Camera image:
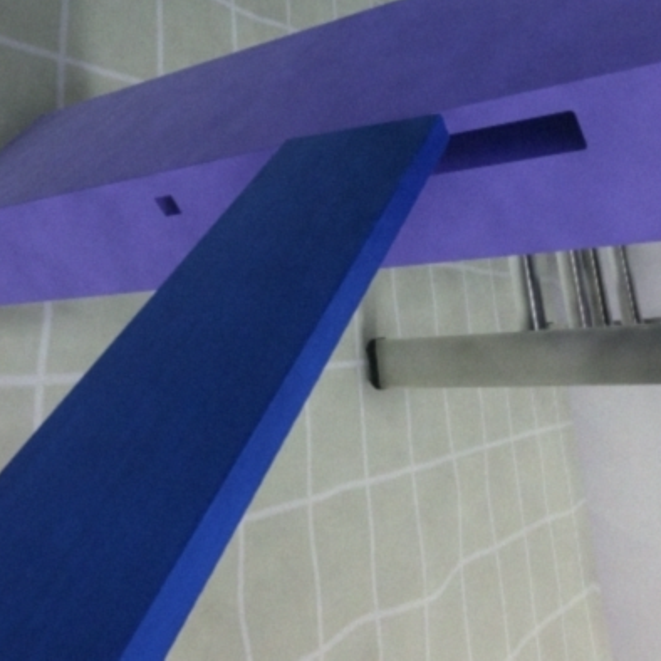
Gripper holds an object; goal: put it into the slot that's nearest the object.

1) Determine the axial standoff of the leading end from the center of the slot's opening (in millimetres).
8.0 mm

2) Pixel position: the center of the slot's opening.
(483, 147)

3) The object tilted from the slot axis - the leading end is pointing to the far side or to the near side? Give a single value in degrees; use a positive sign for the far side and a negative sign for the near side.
1

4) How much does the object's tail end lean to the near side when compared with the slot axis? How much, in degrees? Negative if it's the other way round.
1

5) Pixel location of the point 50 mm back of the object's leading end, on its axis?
(148, 440)

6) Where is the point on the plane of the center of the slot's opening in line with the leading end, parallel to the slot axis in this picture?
(380, 107)

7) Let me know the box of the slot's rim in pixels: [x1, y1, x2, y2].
[390, 109, 588, 179]

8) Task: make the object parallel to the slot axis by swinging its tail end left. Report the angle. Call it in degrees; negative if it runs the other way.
-4

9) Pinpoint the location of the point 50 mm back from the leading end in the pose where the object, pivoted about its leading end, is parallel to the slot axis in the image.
(184, 469)

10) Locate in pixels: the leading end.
(363, 138)

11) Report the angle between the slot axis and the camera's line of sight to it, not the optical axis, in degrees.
37°

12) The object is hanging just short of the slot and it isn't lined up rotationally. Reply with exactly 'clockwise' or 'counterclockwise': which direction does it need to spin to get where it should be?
counterclockwise

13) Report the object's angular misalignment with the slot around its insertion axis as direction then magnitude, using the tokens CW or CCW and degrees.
CW 2
